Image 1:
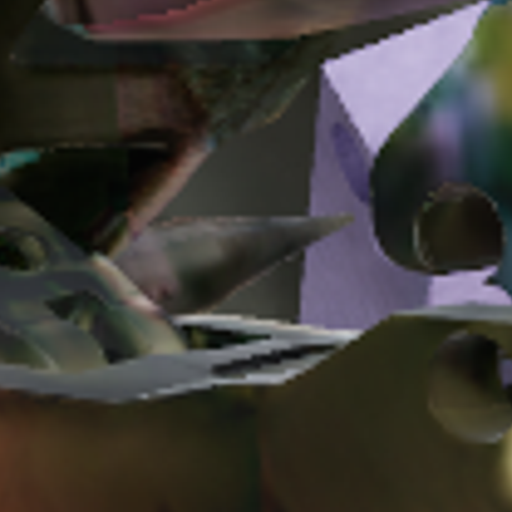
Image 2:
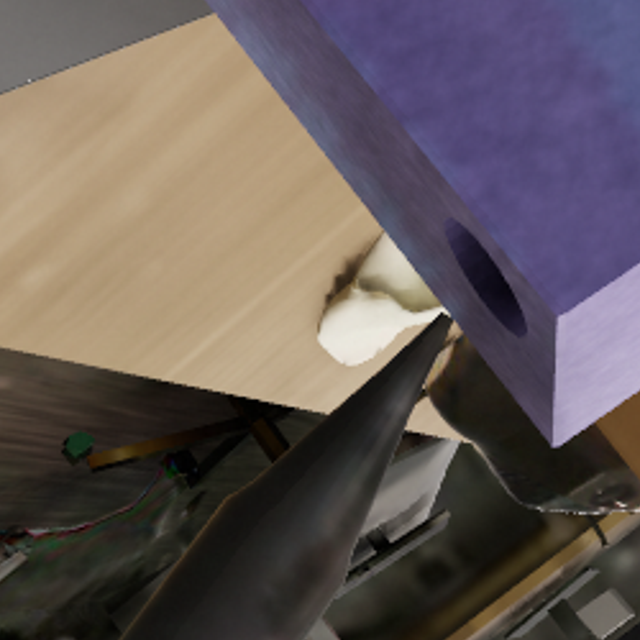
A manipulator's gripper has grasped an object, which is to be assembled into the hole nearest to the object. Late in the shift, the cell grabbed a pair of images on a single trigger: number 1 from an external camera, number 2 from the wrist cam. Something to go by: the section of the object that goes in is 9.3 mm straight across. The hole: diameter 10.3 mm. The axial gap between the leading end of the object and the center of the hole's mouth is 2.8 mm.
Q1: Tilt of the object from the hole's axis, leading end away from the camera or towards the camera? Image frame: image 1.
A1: Away
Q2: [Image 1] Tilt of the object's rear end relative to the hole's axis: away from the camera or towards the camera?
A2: Towards
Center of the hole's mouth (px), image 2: (485, 278)
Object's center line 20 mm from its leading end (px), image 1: (204, 261)
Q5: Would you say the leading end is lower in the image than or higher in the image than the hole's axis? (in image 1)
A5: Lower
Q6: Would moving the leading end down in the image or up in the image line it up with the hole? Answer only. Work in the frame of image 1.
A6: Up
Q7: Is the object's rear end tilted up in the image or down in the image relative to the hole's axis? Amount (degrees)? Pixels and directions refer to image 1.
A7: Up, 5 degrees
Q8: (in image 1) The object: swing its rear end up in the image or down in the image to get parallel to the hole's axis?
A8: Down
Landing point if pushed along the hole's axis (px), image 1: (373, 208)
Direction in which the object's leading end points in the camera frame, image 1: [0.90, -0.24, 0.36]
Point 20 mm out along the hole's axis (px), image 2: (252, 432)
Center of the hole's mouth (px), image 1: (351, 163)
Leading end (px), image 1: (350, 217)
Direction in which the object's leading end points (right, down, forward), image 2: [0.56, -0.80, 0.19]
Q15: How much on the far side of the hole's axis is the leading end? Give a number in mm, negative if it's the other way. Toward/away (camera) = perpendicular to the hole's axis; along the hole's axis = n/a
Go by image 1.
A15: -1.1
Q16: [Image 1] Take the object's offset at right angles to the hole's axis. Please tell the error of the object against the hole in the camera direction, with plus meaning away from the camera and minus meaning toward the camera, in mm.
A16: -1.1 mm
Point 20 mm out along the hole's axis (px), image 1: (192, 226)
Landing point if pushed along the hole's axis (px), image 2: (477, 296)
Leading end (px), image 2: (447, 316)
